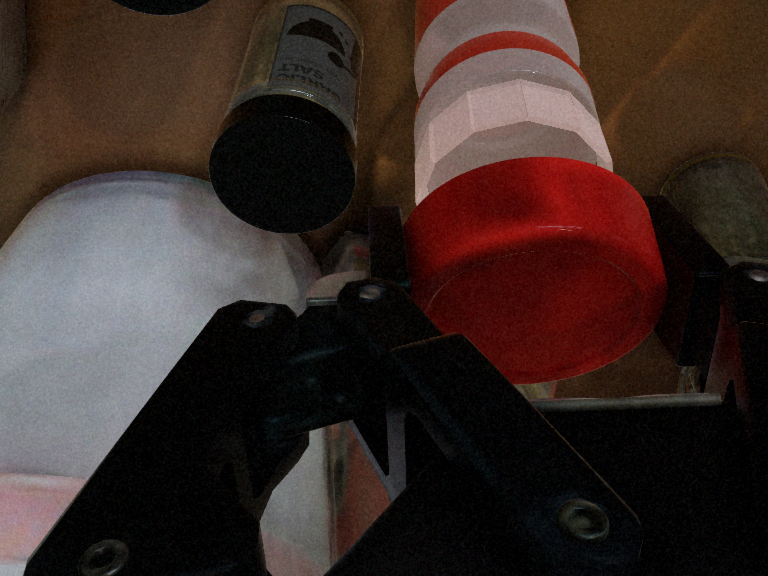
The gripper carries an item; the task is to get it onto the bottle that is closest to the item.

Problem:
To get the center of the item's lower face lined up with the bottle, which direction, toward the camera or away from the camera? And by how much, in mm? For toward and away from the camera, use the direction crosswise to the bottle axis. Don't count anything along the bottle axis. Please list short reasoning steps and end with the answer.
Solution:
Leading end at [521, 248], bottle at [515, 201]
Gap along the axis ≈ 21.2 mm
Pushed straight on, it lands at [511, 189]
Its miss has a component of 12.6 px toward the camera
Scale that way ≈ 3.22 px/mm
Offset = 12.6 / 3.22 = 3.9 mm
=> away, 3.9 mm

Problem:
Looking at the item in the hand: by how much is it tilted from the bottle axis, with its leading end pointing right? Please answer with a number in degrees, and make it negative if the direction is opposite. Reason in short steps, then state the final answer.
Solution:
Leading end at [521, 248]
10 mm back along its center line: [526, 284]
If it were straight, that would be at [527, 280]
The difference has a component of 1.1 px left
At about 4.82 px/mm, that's 1.1 / 4.82 = 0.2 mm
Its rear end leans asin(0.2 / 10) = 1° that way, so its leading end points right
=> 1

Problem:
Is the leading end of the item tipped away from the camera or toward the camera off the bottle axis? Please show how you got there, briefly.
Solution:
If it were straight, the item would be seen about 43° from end-on
It's seen about 50° from end-on
Its rear end leans 50 - 43 = 7° away from the camera, so its leading end points toward the camera
=> toward

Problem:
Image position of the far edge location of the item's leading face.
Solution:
[534, 319]

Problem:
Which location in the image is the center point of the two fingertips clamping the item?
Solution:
[511, 233]

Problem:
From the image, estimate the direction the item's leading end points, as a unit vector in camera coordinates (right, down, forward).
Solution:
[0.01, -0.79, 0.62]

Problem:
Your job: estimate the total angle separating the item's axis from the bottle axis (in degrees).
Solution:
7°
